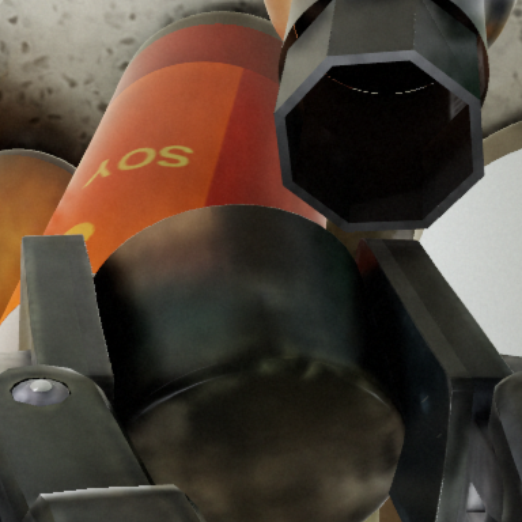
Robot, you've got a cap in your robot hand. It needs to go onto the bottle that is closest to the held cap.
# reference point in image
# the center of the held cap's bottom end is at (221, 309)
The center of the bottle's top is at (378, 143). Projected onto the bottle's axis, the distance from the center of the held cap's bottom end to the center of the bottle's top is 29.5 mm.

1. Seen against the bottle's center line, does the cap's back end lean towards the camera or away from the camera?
away

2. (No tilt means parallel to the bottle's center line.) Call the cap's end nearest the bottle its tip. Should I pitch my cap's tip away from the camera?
Yes.

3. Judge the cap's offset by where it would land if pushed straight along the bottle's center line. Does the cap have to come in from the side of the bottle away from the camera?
Yes

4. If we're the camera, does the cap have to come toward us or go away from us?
toward us
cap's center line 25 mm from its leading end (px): (253, 475)
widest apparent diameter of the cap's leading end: 283 px
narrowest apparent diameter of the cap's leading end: 199 px
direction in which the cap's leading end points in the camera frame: [-0.03, -0.62, 0.78]
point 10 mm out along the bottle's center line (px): (375, 179)
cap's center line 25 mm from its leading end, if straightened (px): (191, 440)
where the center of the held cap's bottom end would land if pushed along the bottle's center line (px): (249, 191)
